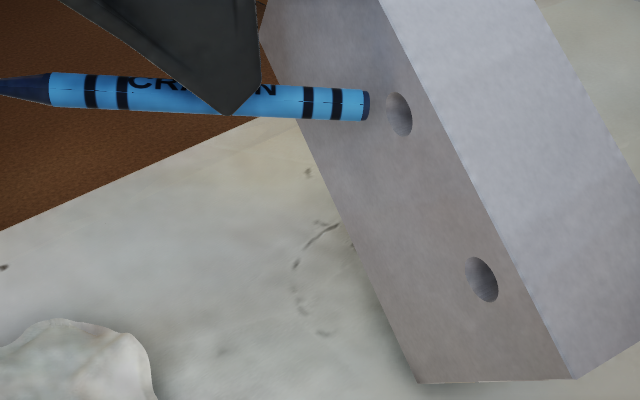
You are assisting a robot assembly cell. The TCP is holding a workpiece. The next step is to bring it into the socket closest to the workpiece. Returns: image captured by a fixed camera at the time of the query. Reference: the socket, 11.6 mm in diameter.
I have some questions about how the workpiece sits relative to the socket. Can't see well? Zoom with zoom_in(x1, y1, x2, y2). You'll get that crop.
zoom_in(240, 10, 420, 190)
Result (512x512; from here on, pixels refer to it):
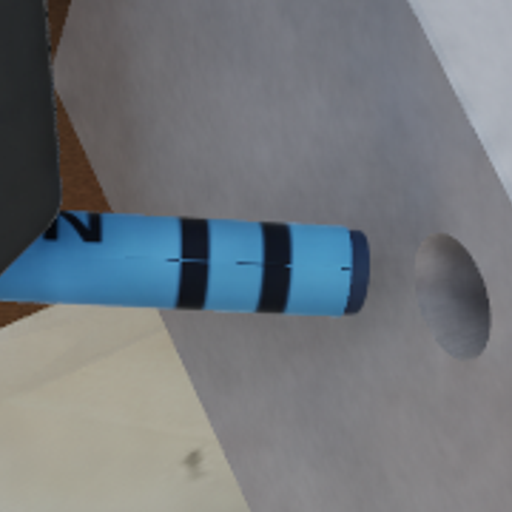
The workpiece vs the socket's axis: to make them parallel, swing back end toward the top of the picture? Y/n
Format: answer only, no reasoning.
no
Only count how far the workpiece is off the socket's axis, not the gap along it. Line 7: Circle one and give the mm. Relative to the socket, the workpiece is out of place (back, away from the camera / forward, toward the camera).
Back, away from the camera, 2.8 mm
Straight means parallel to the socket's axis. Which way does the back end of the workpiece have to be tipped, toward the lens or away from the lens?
Toward the lens
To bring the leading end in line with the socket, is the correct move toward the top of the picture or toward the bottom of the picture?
down
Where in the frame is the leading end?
(361, 272)
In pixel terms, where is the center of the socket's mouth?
(451, 297)
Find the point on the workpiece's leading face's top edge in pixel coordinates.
(363, 230)
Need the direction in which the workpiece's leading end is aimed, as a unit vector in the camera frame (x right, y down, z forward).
[0.99, 0.03, 0.14]
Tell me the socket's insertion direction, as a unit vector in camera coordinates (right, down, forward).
[0.87, -0.33, 0.36]
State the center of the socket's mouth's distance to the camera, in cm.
14.7 cm
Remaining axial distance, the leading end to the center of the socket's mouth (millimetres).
6.2 mm
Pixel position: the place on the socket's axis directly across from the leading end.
(392, 317)
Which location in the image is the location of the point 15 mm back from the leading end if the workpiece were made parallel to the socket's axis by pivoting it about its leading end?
(211, 320)
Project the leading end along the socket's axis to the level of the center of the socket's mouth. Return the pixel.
(420, 254)
